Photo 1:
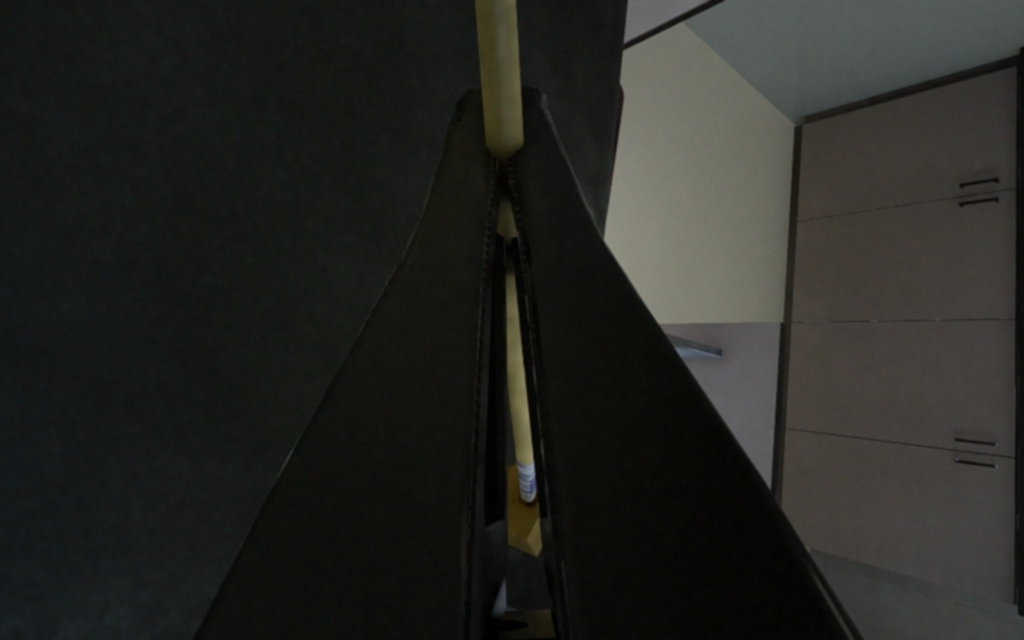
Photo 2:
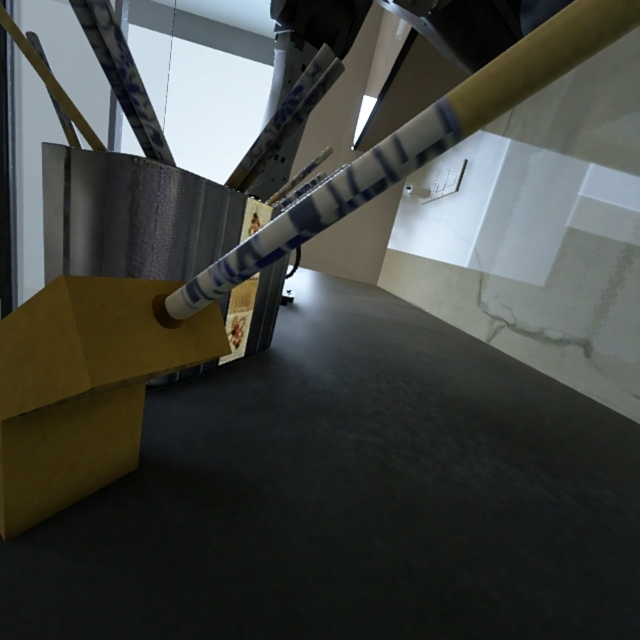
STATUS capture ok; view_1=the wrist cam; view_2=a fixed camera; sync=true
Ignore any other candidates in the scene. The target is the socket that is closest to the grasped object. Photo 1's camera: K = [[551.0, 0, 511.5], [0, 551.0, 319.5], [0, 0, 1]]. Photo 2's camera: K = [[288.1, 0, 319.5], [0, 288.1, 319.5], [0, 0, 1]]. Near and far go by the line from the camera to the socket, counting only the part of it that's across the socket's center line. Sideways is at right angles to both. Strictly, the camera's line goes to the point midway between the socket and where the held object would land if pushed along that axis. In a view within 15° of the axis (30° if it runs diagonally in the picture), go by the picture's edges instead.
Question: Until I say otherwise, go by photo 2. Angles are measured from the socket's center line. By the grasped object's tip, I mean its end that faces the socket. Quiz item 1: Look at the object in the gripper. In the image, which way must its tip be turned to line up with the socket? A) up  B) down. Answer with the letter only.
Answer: A
